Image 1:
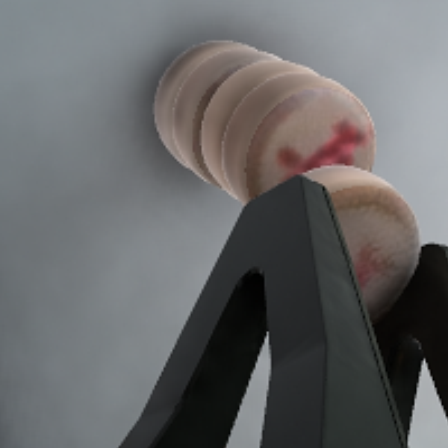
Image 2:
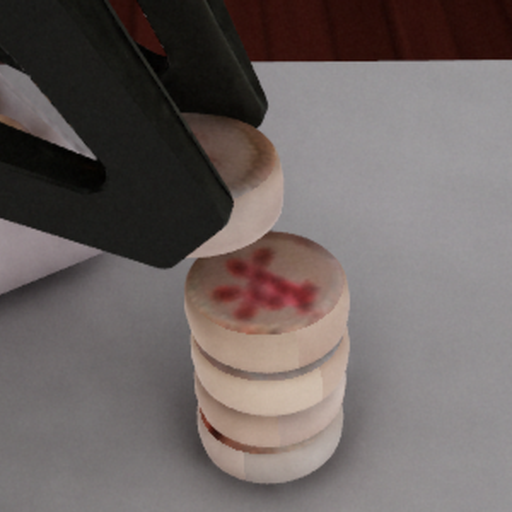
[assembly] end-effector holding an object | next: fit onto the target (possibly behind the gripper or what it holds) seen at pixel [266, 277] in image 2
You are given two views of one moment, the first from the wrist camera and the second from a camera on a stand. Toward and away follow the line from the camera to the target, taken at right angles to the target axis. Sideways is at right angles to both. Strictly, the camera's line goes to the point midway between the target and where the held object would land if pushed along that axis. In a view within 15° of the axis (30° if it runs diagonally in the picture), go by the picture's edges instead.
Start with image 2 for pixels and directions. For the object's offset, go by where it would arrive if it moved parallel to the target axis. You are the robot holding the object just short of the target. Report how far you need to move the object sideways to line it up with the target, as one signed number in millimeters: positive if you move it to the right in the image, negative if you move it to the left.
+9 mm
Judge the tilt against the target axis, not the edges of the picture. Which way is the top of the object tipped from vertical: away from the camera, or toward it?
away
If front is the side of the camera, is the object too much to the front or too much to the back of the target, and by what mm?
Too much to the back, 3 mm.
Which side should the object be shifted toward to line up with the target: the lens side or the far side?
the lens side
